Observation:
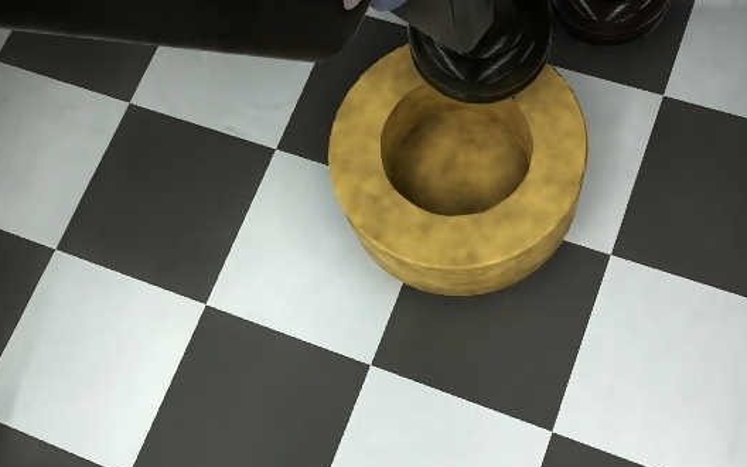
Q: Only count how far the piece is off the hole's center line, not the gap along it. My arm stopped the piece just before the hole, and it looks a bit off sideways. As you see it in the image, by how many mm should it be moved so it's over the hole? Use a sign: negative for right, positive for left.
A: +6 mm

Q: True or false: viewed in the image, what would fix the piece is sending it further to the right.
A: False

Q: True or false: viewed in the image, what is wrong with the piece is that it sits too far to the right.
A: True

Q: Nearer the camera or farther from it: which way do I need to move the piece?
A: Nearer the camera.

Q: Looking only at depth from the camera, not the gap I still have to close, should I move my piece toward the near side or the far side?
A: Toward the near side.

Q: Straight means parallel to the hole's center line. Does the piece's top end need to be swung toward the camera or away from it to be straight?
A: The top end needs to be swung away from the camera.

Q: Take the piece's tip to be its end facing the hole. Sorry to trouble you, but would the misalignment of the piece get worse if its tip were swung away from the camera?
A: Yes

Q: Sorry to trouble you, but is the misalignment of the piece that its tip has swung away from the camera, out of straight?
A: Yes
